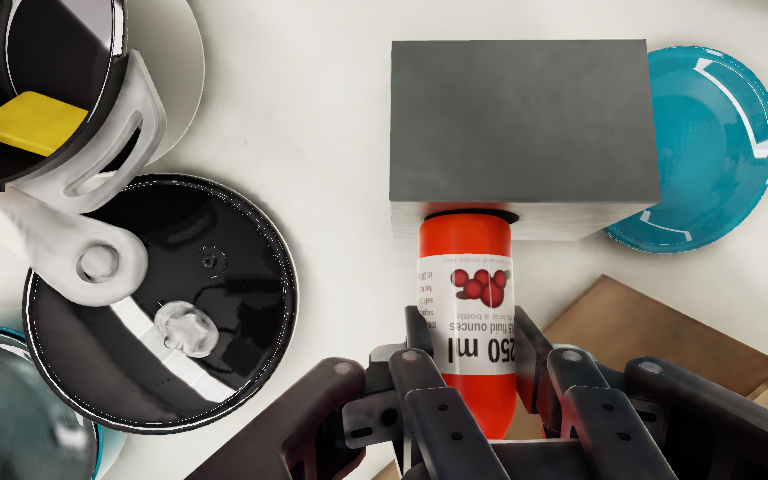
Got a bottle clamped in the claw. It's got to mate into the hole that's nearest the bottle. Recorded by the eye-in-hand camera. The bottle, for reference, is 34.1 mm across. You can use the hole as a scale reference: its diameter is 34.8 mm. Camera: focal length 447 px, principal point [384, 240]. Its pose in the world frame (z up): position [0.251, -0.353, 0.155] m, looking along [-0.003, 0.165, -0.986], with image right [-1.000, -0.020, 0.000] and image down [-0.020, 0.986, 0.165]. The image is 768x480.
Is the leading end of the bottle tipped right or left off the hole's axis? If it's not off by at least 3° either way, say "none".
none
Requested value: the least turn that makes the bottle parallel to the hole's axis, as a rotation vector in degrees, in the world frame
[0, 0, 0]
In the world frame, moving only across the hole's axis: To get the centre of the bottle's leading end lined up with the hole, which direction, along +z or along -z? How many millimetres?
+z, 1 mm
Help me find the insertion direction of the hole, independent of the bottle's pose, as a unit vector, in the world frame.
[0.00, -0.94, -0.34]
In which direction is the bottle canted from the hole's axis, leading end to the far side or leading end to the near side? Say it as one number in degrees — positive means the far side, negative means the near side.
0
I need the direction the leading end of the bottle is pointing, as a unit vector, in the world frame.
[0.00, -0.94, -0.34]
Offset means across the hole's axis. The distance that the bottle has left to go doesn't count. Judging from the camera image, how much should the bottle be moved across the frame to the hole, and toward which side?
3 mm toward the right
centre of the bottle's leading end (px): [463, 221]
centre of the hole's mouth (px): [470, 220]
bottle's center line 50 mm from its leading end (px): [466, 360]
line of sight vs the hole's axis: 77°
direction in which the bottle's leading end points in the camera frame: [0.01, -0.98, 0.18]
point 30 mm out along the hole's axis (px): [472, 301]
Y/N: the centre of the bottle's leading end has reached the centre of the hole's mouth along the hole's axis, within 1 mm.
yes
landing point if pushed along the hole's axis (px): [463, 220]
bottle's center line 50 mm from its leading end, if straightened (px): [465, 360]
